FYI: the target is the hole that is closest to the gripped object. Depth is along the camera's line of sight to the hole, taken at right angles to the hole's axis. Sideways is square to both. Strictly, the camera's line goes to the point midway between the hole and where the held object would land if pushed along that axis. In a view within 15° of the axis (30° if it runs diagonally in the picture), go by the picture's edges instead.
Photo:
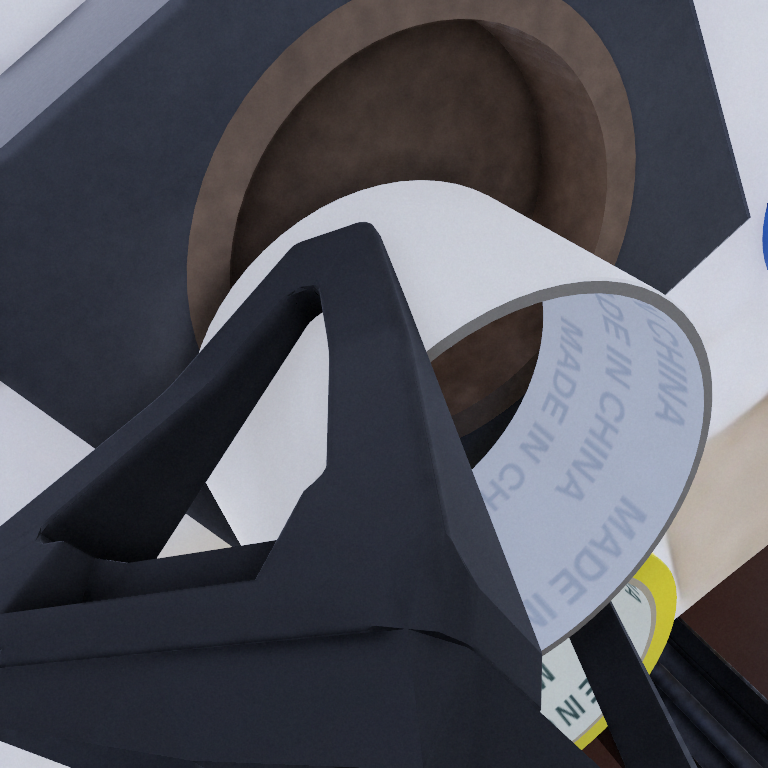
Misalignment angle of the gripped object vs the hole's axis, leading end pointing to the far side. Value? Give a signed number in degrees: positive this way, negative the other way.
1
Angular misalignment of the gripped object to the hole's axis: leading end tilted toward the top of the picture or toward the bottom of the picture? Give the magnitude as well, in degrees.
0 deg
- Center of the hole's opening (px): (436, 250)
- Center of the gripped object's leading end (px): (387, 379)
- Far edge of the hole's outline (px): (537, 351)
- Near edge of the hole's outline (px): (293, 108)
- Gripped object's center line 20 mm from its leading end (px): (439, 431)
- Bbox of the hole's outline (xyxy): [230, 19, 606, 432]
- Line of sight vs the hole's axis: 40 deg
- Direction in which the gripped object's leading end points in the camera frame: [-0.47, -0.48, 0.74]
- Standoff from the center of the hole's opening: 3.0 mm
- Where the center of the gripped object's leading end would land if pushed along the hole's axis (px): (380, 372)
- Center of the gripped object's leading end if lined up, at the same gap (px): (444, 256)
